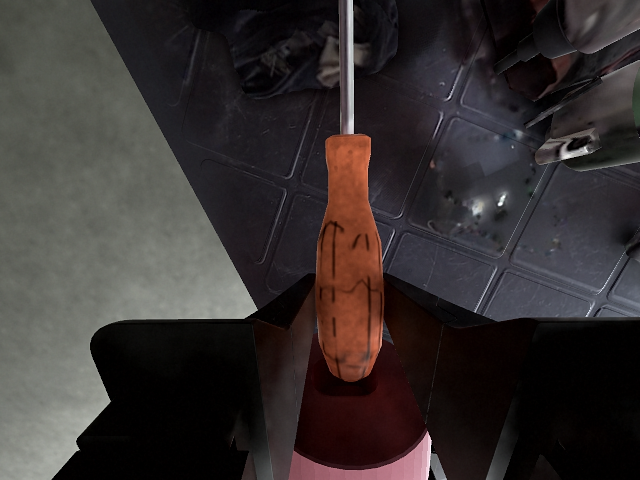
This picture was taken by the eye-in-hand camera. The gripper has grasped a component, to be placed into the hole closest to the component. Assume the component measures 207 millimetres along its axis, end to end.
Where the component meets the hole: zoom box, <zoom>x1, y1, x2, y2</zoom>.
<zoom>190, 170, 480, 460</zoom>
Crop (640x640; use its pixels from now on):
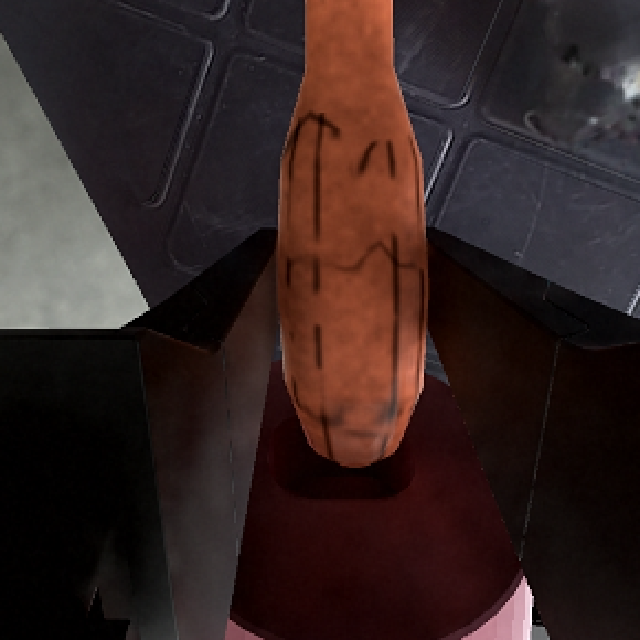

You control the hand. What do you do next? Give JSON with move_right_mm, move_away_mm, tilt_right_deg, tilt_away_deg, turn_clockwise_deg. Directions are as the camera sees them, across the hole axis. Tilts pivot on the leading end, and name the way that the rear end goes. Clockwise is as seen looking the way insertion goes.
{"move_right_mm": -2.8, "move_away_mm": 0.6, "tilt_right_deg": 0, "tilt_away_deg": -3, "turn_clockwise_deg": 0}
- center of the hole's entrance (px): [340, 450]
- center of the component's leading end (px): [352, 450]
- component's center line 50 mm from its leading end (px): [350, 228]
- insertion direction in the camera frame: [0.03, 0.99, 0.16]

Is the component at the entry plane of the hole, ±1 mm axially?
yes
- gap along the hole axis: 1.0 mm
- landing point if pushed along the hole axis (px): [352, 453]
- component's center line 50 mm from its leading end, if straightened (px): [351, 231]
